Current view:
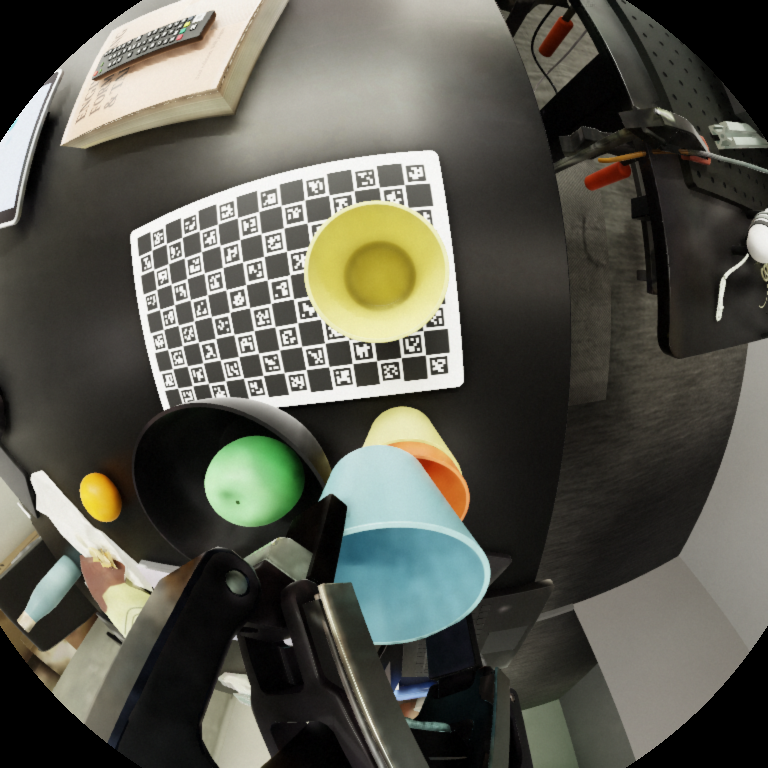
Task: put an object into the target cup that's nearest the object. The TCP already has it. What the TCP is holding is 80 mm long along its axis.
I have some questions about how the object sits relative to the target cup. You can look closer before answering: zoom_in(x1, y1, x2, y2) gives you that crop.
zoom_in(190, 390, 500, 700)
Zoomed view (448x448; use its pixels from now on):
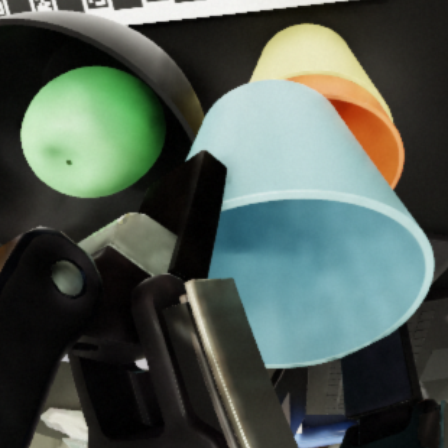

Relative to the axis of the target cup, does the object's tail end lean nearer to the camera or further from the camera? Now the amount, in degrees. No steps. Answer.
nearer, 4°

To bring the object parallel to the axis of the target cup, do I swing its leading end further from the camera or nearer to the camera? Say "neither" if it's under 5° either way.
neither

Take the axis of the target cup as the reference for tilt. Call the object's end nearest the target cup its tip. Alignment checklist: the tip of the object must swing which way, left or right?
right

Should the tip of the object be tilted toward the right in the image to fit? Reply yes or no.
yes

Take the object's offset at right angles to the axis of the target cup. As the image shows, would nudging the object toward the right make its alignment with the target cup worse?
No

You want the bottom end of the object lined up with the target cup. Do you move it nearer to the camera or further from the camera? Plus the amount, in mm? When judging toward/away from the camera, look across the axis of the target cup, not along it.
further, 19.6 mm

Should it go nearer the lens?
No

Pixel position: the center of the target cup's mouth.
(316, 169)

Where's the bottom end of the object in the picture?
(271, 141)

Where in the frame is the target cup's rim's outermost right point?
(399, 164)

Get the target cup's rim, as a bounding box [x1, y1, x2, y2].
[233, 100, 398, 224]

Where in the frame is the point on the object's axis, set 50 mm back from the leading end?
(280, 226)

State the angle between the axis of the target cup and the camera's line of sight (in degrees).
40°

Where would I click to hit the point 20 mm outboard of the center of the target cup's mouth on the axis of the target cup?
(318, 200)

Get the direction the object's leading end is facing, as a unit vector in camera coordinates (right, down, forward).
[-0.07, -0.24, 0.97]

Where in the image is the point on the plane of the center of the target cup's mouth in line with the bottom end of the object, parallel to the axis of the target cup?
(272, 134)

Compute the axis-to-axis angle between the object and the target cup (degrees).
6°
